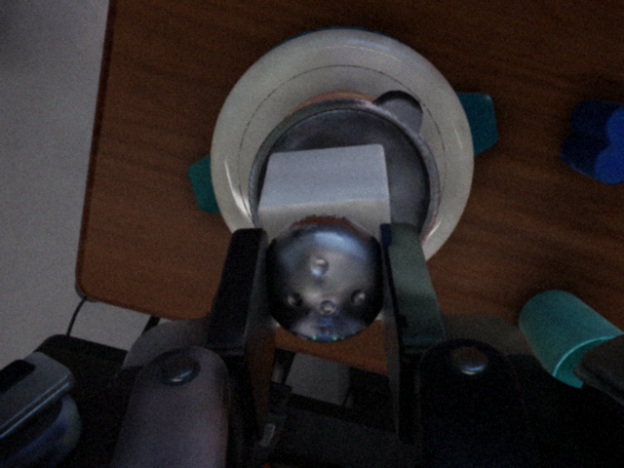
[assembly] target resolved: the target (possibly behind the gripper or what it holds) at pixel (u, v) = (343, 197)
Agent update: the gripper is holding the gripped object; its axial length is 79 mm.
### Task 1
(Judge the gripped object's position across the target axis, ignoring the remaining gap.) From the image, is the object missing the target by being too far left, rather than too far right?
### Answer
Yes
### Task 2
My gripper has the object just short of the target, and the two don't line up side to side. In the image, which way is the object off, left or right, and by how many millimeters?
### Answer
Left, 4 mm
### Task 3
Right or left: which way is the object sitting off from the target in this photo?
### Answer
left
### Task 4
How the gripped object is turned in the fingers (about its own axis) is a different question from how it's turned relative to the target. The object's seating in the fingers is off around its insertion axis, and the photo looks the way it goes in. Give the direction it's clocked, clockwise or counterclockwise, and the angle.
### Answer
counterclockwise, 2°
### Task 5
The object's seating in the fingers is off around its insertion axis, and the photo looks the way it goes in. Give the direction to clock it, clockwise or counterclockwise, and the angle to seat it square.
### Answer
clockwise, 2°
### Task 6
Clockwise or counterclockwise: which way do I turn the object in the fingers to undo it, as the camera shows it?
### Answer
clockwise
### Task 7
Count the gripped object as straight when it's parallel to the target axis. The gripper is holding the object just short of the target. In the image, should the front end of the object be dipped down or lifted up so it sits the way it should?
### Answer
up
